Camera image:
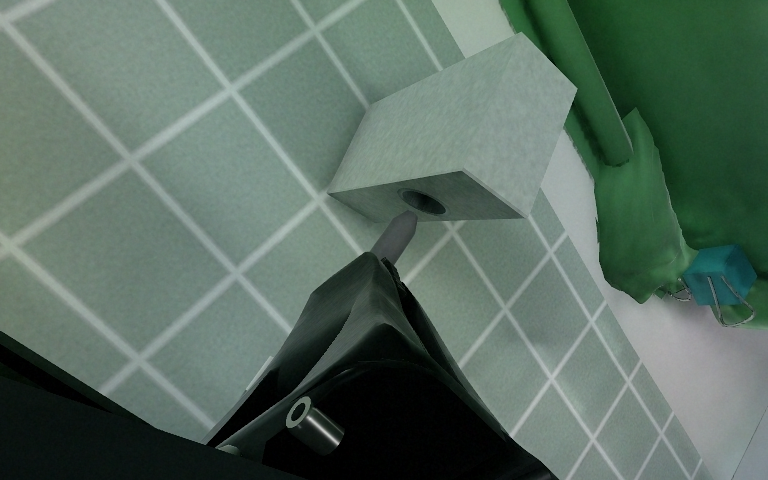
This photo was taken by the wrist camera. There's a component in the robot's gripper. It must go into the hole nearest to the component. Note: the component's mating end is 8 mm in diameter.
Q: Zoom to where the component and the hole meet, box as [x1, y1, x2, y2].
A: [350, 160, 480, 290]
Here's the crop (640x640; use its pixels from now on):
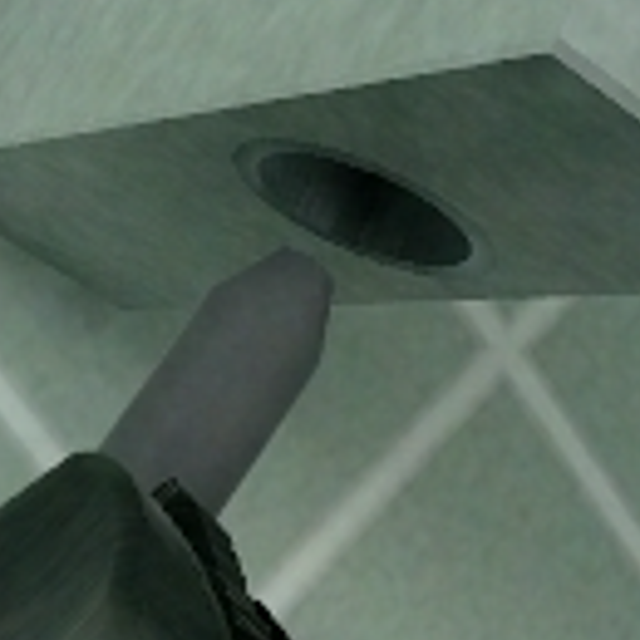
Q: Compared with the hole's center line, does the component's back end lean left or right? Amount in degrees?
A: 9° left
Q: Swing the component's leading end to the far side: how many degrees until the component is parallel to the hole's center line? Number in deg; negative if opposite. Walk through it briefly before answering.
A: If it were straight, the component would be seen about 73° from end-on
It's seen about 63° from end-on
Its back end leans 73 - 63 = 10° to the near side, so its leading end points to the far side
So: -10
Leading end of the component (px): [305, 268]
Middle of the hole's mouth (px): [363, 210]
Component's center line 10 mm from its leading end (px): [218, 394]
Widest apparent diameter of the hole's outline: 231 px
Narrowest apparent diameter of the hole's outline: 74 px
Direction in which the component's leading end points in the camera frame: [0.53, -0.76, 0.38]
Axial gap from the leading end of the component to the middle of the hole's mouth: 4.2 mm
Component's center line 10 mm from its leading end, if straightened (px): [239, 416]
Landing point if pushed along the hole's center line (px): [332, 207]
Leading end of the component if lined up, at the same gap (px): [336, 272]
